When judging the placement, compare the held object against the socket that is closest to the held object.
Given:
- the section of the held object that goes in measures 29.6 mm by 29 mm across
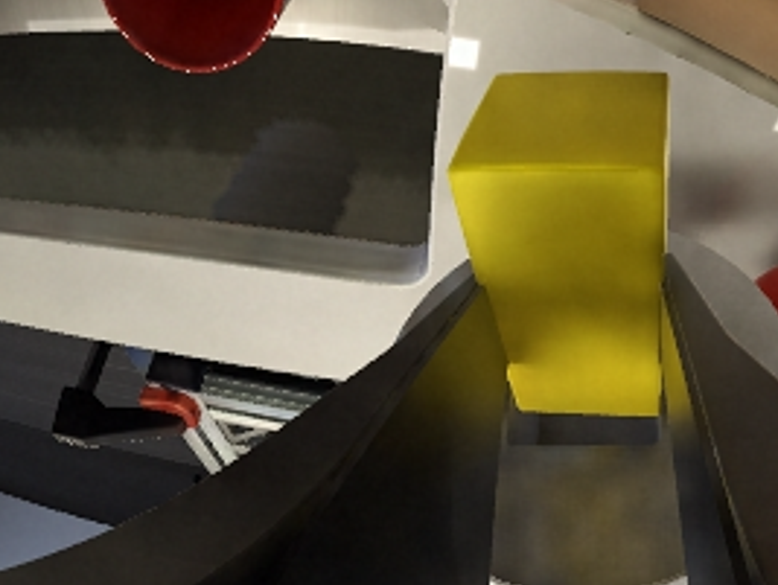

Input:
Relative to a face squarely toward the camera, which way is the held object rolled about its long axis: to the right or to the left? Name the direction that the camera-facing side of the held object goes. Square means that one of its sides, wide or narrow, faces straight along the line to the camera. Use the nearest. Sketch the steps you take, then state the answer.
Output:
Across its leading end, its midline runs from (529, 355) to (663, 359)
Square to the camera, that would run from (529, 367) to (662, 347)
So it's rolled about 13° to the left
Final answer: Left
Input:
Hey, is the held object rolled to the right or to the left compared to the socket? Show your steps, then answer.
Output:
Across its leading end, its midline runs from (529, 355) to (663, 359)
Matched to the socket, that would run from (529, 359) to (663, 355)
So it's rolled about 4° to the left
Final answer: Left
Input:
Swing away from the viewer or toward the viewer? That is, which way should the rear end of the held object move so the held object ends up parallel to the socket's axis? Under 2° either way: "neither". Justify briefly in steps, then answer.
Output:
If it were straight, the held object would be seen about 32° from end-on
It's seen about 37° from end-on
Its rear end leans 37 - 32 = 5° away from the viewer, so its leading end points toward the viewer
Final answer: Toward
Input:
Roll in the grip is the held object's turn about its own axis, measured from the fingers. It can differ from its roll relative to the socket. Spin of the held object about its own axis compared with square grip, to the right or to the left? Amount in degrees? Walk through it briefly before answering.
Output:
Across its leading end, its midline runs from (529, 355) to (663, 359)
Square in the fingers, that would run from (529, 360) to (663, 355)
So it's rolled about 5° to the left
Final answer: 5° left
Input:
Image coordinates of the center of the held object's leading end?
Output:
(595, 357)
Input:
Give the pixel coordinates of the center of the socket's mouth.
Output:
(584, 378)
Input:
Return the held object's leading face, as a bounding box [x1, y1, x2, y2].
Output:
[518, 304, 666, 418]
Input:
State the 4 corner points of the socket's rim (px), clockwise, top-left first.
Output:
(518, 320), (657, 317), (661, 444), (505, 445)
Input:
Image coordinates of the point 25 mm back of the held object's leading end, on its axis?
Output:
(584, 276)
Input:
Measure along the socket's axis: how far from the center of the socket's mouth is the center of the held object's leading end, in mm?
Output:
8.4 mm
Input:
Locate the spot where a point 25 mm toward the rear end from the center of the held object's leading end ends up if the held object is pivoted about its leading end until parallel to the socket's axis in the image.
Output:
(585, 285)
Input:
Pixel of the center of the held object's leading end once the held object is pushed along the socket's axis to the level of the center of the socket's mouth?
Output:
(598, 377)
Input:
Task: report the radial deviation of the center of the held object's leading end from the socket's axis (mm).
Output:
3.2
